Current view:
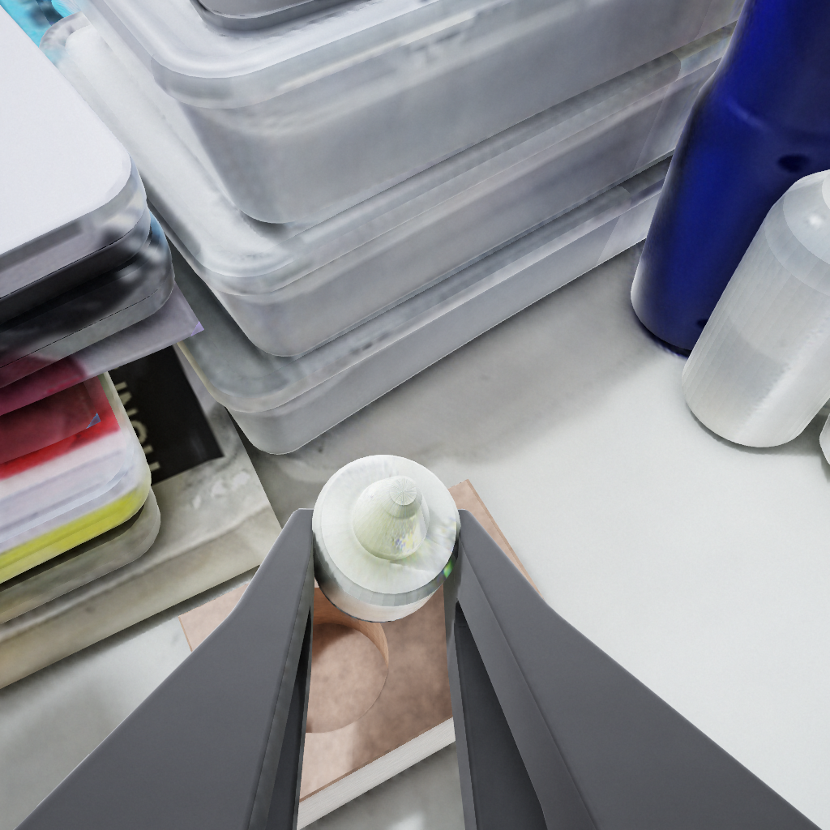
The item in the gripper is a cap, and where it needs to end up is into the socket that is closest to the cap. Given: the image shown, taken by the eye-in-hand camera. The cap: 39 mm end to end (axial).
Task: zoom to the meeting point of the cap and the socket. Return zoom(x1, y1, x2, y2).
zoom(170, 330, 670, 830)
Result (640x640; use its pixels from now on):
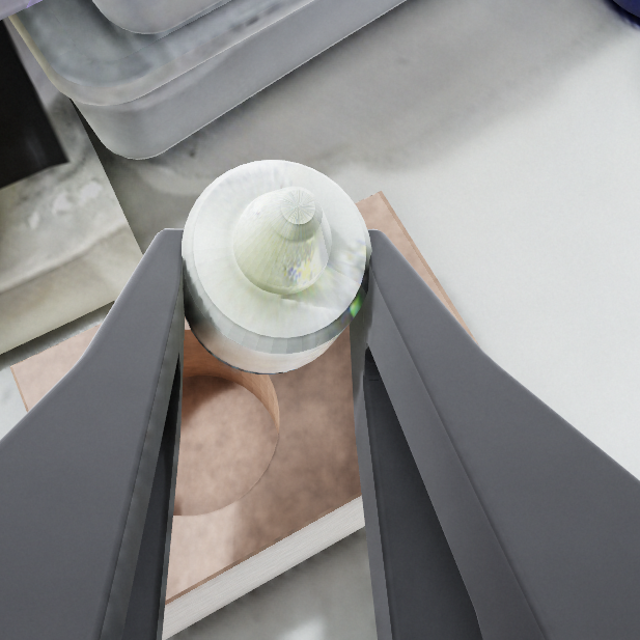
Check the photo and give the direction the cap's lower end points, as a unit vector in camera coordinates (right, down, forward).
[-0.11, 0.38, 0.92]
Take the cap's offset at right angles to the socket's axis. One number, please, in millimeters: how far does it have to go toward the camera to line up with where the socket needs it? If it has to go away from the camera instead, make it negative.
+7 mm
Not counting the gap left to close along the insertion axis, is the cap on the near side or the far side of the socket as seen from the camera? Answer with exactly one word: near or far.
far
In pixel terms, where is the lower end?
[263, 289]
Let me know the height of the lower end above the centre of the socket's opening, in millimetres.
27 mm
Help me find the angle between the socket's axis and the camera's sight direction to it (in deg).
16.1 degrees
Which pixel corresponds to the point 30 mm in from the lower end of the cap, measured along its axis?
[282, 227]
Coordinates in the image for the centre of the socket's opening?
[187, 418]
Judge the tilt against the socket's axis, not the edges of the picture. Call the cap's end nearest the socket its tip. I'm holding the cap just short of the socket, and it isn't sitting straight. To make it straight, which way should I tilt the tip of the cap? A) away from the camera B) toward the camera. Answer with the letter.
B
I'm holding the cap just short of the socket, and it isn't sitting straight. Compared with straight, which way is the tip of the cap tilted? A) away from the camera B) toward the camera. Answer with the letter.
A
